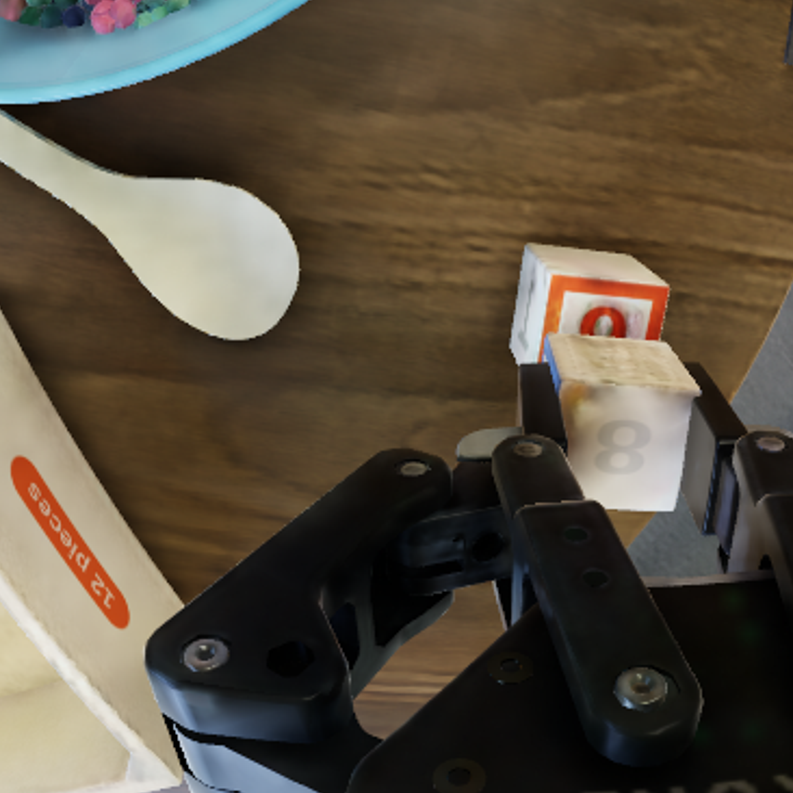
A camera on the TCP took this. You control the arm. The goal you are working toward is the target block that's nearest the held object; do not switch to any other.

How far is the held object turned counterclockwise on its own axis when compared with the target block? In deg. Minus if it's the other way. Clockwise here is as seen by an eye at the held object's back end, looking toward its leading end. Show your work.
Across its leading end, its midline runs from [537, 388] to [656, 397]
Matched to the target block, that would run from [537, 386] to [656, 399]
So it's rolled about 2° counterclockwise
So: 2
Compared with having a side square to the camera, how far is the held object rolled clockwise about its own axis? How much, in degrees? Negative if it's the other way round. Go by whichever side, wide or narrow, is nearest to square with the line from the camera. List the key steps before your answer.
Across its leading end, its midline runs from [537, 388] to [656, 397]
Square to the camera, that would run from [540, 414] to [655, 371]
So it's rolled about 27° clockwise
So: 27
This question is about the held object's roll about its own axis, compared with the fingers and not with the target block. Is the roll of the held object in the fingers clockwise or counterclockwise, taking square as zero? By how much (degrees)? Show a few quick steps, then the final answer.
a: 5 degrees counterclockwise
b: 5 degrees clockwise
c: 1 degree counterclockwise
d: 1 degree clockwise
Across its leading end, its midline runs from [537, 388] to [656, 397]
Square in the fingers, that would run from [537, 393] to [657, 392]
So it's rolled about 5° clockwise
So: b
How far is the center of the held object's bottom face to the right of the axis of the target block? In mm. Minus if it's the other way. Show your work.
Leading end at [598, 393], target block at [601, 340]
Gap along the axis ≈ 3.3 mm
Pushed straight on, it lands at [594, 387]
Its miss has a component of 5.0 px left
Scale that way ≈ 4.11 px/mm
Offset = 5.0 / 4.11 = 1.2 mm
So: -1.2
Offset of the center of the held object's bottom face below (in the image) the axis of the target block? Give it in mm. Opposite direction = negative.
12.0
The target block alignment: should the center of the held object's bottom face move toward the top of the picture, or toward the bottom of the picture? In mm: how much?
12.0 mm up
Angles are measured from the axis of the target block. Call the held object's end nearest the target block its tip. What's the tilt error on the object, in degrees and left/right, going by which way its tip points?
6° right
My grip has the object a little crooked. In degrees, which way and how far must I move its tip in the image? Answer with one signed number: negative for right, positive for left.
6°
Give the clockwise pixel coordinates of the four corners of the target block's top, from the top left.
[549, 271], [672, 284], [648, 402], [529, 394]
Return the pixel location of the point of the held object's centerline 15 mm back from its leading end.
[608, 421]
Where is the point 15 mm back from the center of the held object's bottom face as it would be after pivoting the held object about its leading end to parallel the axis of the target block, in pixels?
[615, 420]
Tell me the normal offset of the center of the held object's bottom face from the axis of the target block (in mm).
12.0
